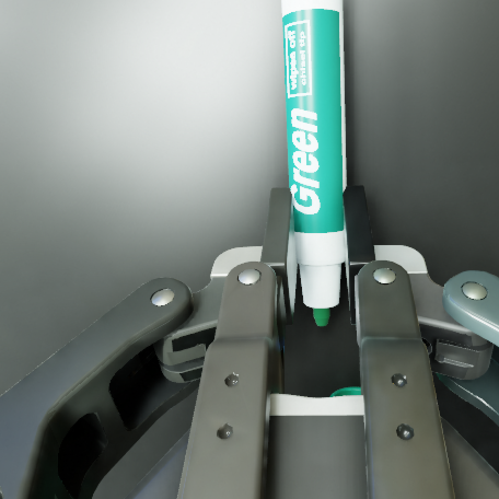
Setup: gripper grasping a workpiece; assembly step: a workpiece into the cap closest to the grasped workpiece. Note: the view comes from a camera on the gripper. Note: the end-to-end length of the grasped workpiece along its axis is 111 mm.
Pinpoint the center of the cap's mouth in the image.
(354, 398)

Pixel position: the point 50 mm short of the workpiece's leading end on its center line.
(317, 166)

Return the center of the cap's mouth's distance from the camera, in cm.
16.7 cm

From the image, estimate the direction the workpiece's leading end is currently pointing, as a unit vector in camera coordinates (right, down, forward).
[0.03, 1.00, 0.06]

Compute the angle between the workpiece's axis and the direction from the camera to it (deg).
70°

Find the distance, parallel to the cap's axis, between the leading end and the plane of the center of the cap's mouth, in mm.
24.9 mm

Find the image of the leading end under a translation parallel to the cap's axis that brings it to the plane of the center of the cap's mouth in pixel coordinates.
(325, 402)

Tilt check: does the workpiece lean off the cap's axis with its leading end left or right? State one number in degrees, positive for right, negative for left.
-1

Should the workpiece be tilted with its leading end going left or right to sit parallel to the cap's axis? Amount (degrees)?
right, 1°

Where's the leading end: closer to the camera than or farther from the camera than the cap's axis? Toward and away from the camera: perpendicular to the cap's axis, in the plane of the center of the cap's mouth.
closer

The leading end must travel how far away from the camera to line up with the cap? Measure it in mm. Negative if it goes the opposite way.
2.5
